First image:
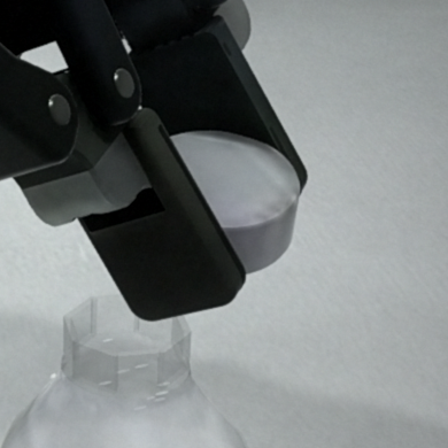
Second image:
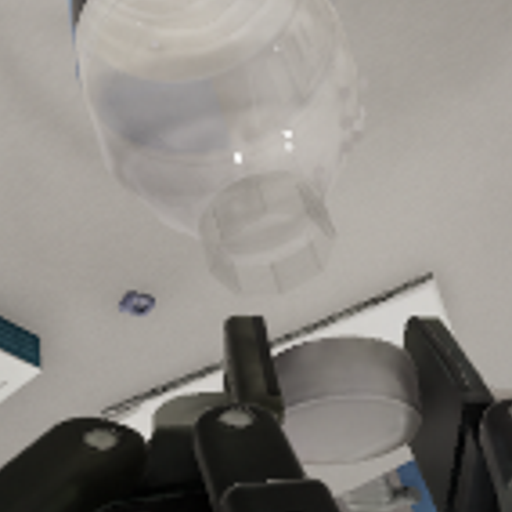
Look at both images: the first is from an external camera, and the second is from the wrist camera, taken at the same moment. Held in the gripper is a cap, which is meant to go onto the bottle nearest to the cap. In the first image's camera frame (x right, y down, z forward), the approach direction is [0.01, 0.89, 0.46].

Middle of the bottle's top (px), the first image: [126, 323]
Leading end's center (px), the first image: [211, 228]
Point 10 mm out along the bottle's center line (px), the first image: [128, 276]
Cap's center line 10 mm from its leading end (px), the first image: [216, 184]
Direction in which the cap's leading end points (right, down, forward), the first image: [-0.02, 0.78, 0.63]
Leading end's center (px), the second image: [335, 375]
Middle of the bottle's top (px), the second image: [273, 254]
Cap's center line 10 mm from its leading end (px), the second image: [339, 424]
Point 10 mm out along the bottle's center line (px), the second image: [286, 296]
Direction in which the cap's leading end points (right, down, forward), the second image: [0.00, -0.77, 0.64]
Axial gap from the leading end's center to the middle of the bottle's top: 19.3 mm
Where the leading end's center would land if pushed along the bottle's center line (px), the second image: [308, 295]
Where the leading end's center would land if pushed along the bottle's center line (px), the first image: [206, 318]
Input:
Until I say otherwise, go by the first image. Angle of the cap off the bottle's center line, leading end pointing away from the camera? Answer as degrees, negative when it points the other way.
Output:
11
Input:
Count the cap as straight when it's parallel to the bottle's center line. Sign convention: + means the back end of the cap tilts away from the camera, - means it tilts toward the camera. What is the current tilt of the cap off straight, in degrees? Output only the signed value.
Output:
-11
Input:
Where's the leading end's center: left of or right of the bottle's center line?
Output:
Right
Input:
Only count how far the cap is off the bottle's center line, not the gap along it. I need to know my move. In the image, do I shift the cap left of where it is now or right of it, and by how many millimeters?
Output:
Left of it, 15.0 mm
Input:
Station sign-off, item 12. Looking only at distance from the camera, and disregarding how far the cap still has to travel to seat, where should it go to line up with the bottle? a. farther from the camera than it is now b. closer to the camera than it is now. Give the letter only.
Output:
b
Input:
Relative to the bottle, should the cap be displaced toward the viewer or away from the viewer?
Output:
Toward the viewer
